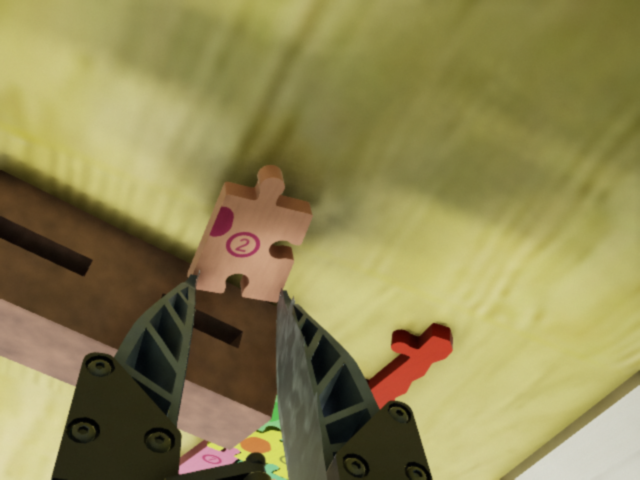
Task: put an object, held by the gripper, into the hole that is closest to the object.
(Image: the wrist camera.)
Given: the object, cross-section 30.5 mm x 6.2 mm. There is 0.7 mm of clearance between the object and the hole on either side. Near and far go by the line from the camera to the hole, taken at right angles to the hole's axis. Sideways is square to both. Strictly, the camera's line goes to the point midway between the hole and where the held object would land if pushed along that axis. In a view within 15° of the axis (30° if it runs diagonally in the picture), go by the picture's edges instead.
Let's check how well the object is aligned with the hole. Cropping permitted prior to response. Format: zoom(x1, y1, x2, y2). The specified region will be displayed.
zoom(90, 120, 370, 400)
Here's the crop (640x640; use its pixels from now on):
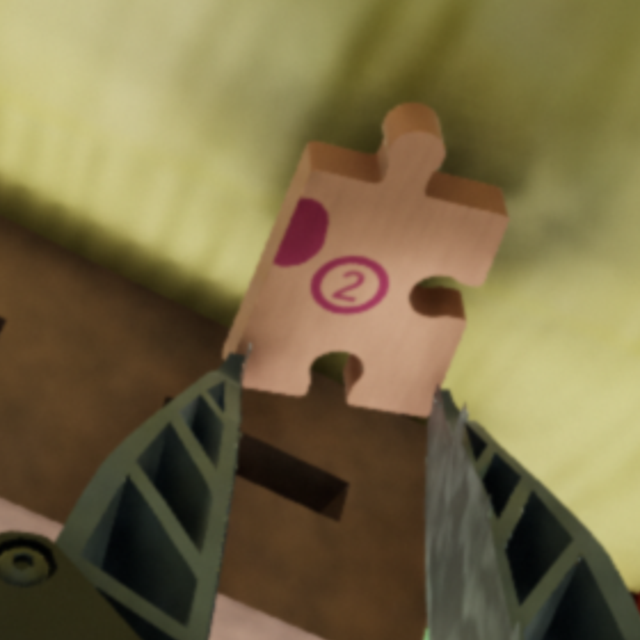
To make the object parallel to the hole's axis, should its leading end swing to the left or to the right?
Left
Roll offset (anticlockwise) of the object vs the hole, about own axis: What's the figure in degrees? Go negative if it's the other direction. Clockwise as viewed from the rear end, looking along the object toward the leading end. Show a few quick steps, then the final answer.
Across its leading end, its midline runs from (221, 368) to (425, 402)
Matched to the hole, that would run from (224, 349) to (425, 421)
So it's rolled about 14° anticlockwise
Answer: 14
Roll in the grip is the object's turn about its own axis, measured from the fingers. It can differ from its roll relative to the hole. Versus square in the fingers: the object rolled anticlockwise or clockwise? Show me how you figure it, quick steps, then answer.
Across its leading end, its midline runs from (221, 368) to (425, 402)
Square in the fingers, that would run from (222, 359) to (426, 411)
So it's rolled about 7° anticlockwise
Answer: Anticlockwise
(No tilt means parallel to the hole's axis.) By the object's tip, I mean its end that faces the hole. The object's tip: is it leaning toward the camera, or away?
toward
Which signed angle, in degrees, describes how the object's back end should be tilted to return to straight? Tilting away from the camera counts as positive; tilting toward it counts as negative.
-7°
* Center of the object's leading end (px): (326, 386)
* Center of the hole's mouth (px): (253, 459)
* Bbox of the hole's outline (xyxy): [150, 395, 350, 522]
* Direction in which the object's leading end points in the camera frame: [-0.39, 0.72, 0.57]
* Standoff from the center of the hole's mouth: 24.1 mm
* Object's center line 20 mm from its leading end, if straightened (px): (391, 313)
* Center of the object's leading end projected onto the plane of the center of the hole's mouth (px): (257, 462)
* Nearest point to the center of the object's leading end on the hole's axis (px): (322, 383)
